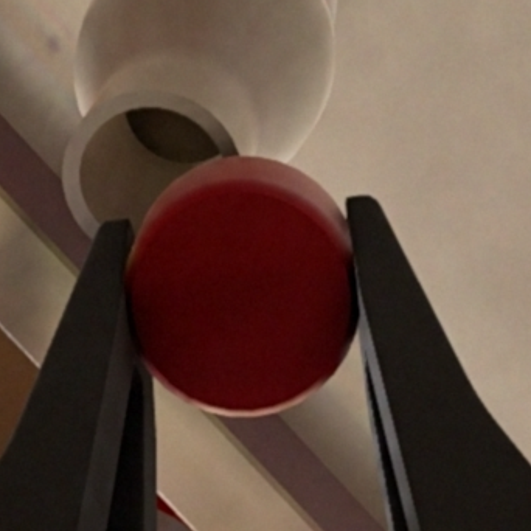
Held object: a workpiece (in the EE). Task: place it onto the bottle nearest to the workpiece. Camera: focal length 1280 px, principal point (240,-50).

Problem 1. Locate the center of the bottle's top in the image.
(152,178)

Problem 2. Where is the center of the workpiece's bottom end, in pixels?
(245,266)

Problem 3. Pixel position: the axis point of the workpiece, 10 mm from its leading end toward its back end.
(242,289)

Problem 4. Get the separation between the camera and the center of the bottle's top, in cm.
15.1 cm

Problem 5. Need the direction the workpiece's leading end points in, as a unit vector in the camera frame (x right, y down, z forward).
[0.04, 0.00, 1.00]

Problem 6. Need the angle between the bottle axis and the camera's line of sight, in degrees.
22°

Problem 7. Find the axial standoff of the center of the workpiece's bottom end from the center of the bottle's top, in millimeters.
4.5 mm

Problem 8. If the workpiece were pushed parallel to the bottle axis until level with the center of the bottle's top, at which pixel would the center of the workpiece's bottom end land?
(248,250)

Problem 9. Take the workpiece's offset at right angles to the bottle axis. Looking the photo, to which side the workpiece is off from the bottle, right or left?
Right

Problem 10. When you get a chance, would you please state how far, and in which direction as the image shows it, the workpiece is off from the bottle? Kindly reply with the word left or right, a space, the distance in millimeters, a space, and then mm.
right 13.1 mm

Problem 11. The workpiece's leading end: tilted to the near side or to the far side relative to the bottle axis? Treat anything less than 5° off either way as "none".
far side

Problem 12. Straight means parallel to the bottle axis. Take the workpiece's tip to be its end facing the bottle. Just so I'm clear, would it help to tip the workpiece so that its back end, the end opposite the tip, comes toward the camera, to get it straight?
No

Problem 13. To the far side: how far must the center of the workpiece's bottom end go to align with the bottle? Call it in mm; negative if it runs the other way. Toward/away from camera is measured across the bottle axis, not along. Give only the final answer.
-4.9

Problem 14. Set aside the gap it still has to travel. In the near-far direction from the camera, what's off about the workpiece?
It's too far from the camera.

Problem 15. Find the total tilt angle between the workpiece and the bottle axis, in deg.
10°
